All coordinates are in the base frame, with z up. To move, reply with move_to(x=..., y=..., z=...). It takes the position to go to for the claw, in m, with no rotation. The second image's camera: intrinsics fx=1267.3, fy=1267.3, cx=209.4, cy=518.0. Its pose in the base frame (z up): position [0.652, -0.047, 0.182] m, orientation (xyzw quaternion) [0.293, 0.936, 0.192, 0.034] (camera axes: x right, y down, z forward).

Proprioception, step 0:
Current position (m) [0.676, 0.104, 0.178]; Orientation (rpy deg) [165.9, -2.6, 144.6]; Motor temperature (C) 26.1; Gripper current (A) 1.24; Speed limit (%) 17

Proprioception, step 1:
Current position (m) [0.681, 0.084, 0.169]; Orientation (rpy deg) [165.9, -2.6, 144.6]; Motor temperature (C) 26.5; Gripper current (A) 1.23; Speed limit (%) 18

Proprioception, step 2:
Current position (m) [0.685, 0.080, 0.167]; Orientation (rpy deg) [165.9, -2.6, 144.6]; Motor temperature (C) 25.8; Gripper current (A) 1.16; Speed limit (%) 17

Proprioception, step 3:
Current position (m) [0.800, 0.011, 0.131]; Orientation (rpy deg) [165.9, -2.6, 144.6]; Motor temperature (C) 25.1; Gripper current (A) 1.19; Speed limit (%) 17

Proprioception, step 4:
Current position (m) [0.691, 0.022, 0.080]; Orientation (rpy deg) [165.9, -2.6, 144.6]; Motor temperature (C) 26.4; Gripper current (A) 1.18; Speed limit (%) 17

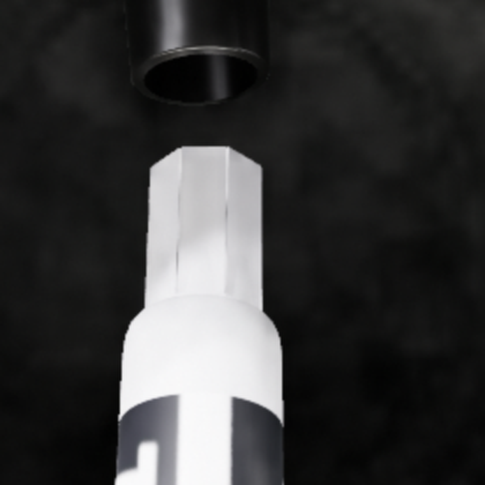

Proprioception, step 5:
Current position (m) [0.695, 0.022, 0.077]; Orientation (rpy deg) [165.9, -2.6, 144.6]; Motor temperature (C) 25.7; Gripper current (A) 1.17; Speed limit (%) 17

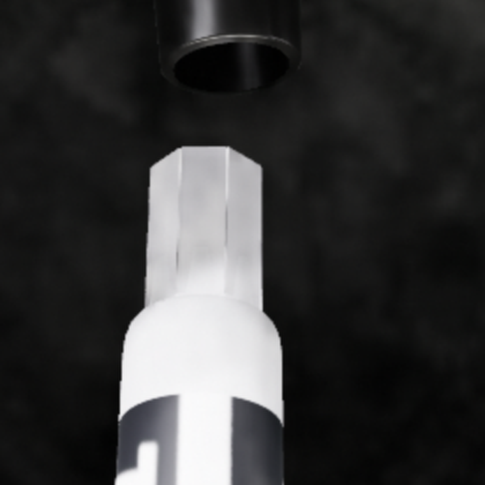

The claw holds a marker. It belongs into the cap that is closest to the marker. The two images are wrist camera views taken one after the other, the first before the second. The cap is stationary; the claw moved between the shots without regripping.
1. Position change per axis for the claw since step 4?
[0.004, 0.000, -0.003]
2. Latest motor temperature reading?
25.7 C
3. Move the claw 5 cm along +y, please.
move_to(x=0.695, y=0.072, z=0.077)
